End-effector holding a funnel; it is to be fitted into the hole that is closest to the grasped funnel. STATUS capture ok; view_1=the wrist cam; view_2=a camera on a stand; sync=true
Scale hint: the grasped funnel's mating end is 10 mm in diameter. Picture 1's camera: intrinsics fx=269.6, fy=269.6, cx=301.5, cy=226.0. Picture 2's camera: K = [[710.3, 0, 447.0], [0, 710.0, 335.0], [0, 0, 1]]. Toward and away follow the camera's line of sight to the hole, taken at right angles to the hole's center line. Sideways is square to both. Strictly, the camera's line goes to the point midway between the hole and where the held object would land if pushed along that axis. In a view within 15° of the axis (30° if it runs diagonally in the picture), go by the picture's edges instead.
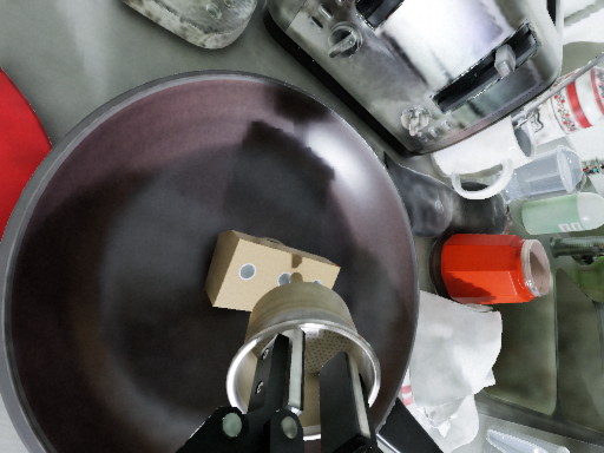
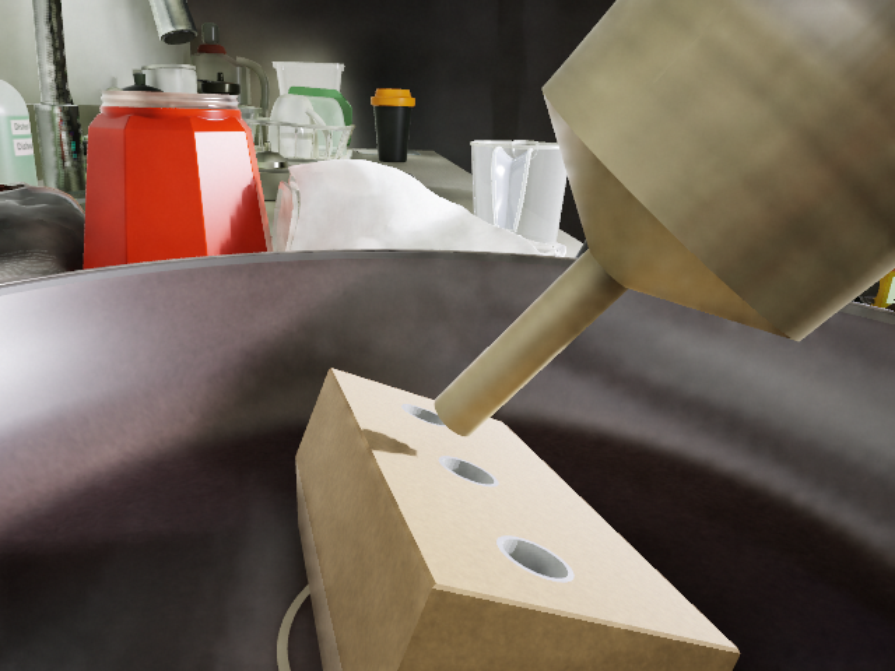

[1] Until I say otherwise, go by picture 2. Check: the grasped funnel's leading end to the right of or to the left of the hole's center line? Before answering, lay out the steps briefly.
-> Leading end at (453, 416), hole at (468, 471)
Gap along the axis ≈ 8.9 mm
Pushed straight in, it lands at (437, 456)
Its miss has a component of 34.6 px to the left
Scale that way ≈ 5.01 px/mm
Offset = 34.6 / 5.01 = 6.9 mm
Answer: left
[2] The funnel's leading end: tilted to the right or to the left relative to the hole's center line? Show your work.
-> Leading end at (453, 416)
50 mm back along its center line: (640, 237)
If it were straight, that would be at (550, 179)
The difference has a component of 102.4 px to the right
At about 5.54 px/mm, that's 102.4 / 5.54 = 18.5 mm
Its back end leans asin(18.5 / 50) = 22° that way, so its leading end points to the left
Answer: left
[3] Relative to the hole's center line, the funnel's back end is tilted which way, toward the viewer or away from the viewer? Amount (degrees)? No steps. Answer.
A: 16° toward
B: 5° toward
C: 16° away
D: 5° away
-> A
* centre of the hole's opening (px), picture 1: (284, 279)
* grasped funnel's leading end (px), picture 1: (296, 278)
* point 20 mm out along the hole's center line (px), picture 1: (296, 290)
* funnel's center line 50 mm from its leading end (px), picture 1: (299, 319)
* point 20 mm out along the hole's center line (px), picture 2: (506, 379)
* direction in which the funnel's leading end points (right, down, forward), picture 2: [-0.64, 0.66, 0.39]
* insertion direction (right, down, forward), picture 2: [-0.37, 0.92, 0.11]
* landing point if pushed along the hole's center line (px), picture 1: (291, 273)
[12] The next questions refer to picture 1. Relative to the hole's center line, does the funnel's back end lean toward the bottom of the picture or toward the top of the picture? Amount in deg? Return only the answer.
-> down, 21°
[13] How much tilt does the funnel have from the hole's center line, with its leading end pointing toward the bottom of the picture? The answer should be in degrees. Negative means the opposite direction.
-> -21
